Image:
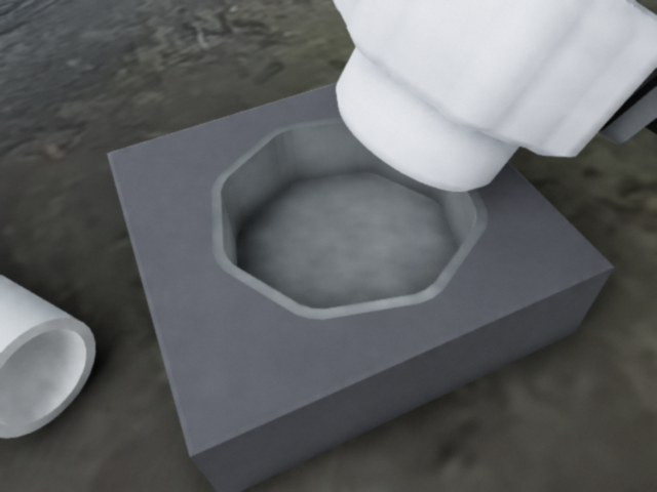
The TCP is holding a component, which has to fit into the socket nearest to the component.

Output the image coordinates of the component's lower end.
(410, 136)
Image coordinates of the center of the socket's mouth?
(344, 200)
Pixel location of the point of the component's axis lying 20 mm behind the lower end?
(458, 63)
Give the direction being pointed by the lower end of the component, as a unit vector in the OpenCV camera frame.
[-0.43, 0.68, 0.59]
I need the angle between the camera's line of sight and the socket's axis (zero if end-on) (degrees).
43.8
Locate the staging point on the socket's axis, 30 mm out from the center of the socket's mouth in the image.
(340, 107)
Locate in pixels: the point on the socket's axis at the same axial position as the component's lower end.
(342, 144)
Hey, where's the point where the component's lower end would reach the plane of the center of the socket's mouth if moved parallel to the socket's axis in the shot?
(406, 193)
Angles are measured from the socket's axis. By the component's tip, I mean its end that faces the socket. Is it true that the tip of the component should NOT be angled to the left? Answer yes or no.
yes
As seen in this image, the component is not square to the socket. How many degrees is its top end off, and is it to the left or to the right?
27.6 degrees, to the right
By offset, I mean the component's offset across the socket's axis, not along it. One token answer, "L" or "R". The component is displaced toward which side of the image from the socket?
R
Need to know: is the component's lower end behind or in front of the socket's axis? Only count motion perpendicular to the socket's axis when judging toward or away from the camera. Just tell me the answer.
Behind
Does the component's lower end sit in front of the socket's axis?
No
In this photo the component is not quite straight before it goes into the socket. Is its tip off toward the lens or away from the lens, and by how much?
Toward the lens, 12.4°
